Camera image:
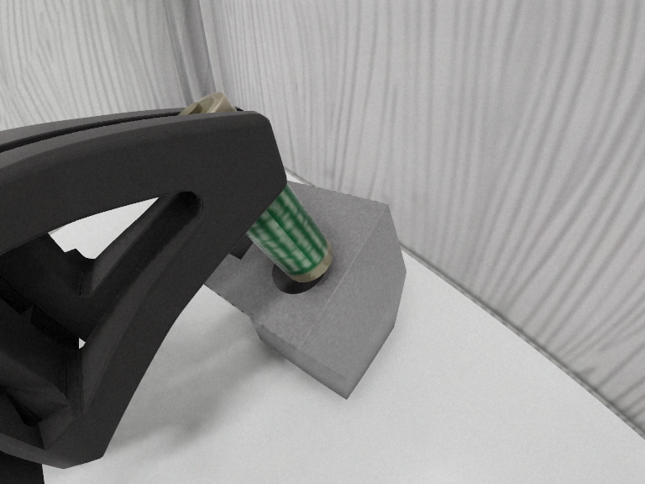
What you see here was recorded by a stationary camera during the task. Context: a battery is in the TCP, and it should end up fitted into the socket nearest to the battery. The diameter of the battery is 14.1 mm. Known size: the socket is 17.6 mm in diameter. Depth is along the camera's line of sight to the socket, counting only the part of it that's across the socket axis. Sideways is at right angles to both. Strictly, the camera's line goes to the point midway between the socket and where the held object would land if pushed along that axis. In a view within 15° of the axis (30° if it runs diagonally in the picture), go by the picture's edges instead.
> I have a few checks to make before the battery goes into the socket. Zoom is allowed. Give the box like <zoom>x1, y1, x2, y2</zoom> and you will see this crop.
<zoom>220, 160, 400, 340</zoom>
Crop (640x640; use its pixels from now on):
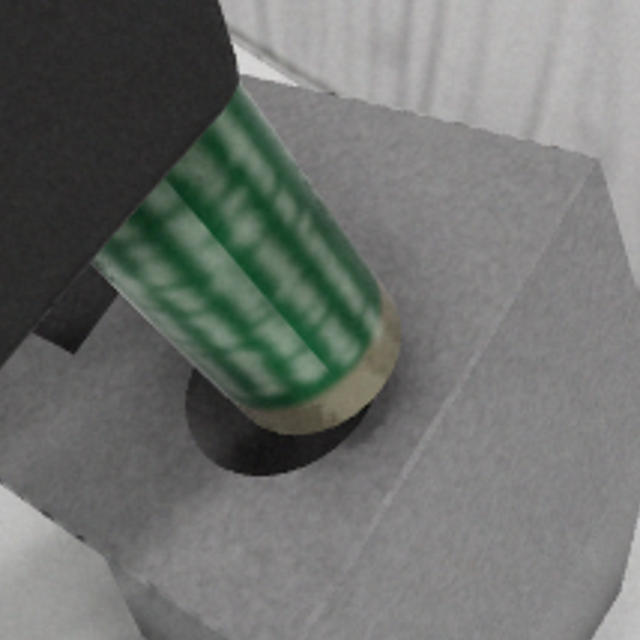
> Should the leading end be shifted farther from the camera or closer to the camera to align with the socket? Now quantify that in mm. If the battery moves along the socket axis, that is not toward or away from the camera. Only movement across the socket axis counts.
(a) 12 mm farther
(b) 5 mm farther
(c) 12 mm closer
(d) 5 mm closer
b
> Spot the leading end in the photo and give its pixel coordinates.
(319, 356)
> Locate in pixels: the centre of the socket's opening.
(280, 378)
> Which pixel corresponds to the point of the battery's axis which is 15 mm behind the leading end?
(223, 245)
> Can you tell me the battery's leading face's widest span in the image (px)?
185
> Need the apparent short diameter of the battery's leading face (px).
141
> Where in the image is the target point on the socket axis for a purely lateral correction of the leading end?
(256, 349)
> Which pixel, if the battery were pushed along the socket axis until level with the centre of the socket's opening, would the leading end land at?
(342, 386)
